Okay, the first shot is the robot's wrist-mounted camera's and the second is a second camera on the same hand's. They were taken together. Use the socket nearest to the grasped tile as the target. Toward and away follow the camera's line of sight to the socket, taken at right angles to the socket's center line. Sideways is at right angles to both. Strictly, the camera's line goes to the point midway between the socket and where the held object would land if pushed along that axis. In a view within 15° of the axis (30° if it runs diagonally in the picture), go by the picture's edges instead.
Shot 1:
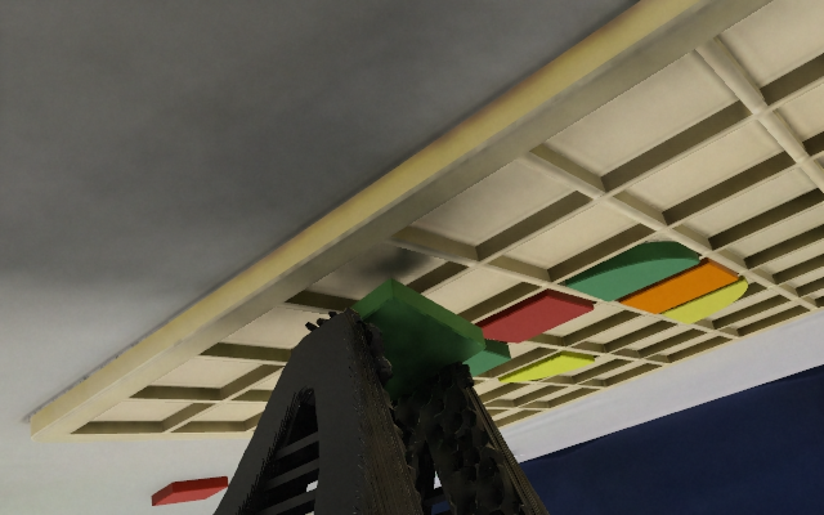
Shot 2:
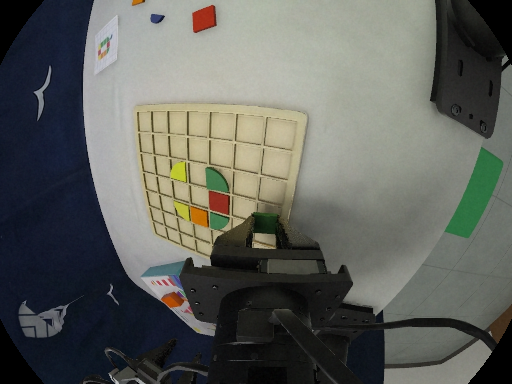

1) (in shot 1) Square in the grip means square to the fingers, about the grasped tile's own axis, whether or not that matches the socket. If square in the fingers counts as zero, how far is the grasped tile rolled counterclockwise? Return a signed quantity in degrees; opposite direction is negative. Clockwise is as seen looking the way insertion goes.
-1
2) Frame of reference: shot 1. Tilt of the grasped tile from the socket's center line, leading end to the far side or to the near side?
Far side
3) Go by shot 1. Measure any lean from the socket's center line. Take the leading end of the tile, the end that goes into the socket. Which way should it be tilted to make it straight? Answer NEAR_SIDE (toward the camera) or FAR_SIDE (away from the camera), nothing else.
NEAR_SIDE
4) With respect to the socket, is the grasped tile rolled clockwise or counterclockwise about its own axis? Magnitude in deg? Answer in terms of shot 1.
0 degrees
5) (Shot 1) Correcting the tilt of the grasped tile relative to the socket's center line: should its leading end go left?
Yes
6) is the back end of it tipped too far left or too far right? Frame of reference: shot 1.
left
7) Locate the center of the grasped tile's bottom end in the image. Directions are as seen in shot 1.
x=391, y=336
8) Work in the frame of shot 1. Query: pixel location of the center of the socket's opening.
x=378, y=283
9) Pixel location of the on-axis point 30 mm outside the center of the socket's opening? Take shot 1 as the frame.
x=412, y=428
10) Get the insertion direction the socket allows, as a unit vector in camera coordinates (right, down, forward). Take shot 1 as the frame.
[-0.23, -0.89, 0.40]
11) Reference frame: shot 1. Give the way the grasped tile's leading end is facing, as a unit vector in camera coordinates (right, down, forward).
[-0.11, -0.74, 0.67]
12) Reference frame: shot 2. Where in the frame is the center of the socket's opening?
x=268, y=216
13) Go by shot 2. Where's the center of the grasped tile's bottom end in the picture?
x=264, y=222
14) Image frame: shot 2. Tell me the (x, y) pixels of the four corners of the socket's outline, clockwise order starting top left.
x=257, y=202, x=282, y=208, x=278, y=229, x=255, y=222
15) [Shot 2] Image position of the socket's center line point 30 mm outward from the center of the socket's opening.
x=259, y=232
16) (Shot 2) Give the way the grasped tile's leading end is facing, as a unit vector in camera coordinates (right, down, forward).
[0.04, -0.57, 0.82]
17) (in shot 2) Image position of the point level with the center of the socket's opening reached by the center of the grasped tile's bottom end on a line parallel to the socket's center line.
x=268, y=216
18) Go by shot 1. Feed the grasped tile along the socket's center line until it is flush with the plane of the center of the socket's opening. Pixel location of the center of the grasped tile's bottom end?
x=379, y=283
